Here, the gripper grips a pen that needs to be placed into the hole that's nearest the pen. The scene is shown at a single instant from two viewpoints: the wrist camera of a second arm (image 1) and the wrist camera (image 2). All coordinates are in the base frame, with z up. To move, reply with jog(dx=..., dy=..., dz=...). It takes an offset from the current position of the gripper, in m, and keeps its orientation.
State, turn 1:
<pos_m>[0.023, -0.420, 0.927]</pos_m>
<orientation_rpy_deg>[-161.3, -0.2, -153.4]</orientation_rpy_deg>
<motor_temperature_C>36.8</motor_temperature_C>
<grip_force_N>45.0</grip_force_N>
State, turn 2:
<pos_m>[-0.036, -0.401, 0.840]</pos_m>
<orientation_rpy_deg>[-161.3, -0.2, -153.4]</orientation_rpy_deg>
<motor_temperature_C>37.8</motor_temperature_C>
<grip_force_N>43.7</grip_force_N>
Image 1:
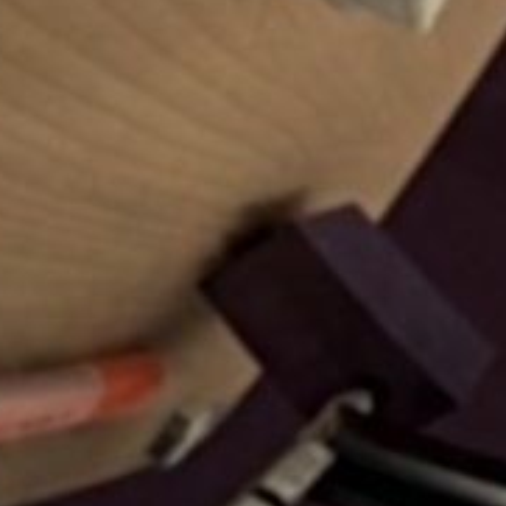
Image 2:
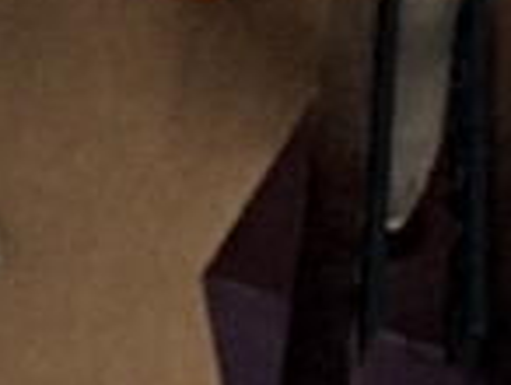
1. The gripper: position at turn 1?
[0.023, -0.420, 0.927]

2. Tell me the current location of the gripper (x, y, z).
[-0.036, -0.401, 0.840]

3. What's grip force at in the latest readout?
43.7 N

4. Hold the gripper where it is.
jog(dx=0.000, dy=0.000, dz=0.000)
